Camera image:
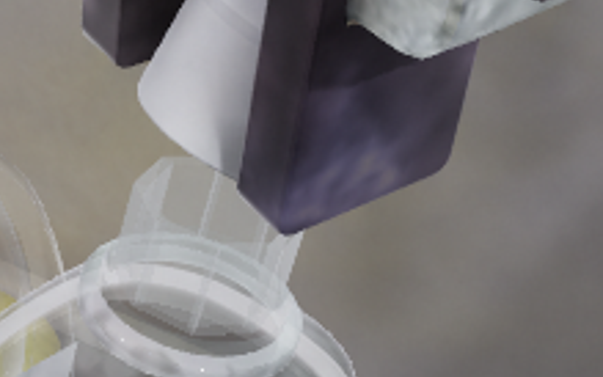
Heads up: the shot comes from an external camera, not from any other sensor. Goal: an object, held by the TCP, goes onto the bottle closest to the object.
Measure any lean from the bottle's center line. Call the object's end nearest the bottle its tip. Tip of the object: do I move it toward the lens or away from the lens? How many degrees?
Away from the lens, 11°

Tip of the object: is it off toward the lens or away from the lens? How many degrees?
Toward the lens, 11°

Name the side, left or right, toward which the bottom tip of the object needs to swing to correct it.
right

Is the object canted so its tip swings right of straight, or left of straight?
Left

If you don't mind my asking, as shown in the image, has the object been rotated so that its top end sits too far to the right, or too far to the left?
Its top end sits 12° too far to the right.
